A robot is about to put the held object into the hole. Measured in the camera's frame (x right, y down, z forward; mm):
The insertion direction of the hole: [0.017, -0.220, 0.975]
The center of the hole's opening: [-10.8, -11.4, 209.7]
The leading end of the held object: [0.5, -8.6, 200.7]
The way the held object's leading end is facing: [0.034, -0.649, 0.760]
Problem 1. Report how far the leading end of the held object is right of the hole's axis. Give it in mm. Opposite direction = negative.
11.5

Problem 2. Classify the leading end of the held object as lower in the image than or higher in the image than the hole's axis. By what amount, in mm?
lower, 0.7 mm

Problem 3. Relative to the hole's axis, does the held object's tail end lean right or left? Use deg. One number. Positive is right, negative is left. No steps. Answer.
-1

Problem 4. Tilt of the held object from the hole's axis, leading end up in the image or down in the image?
up
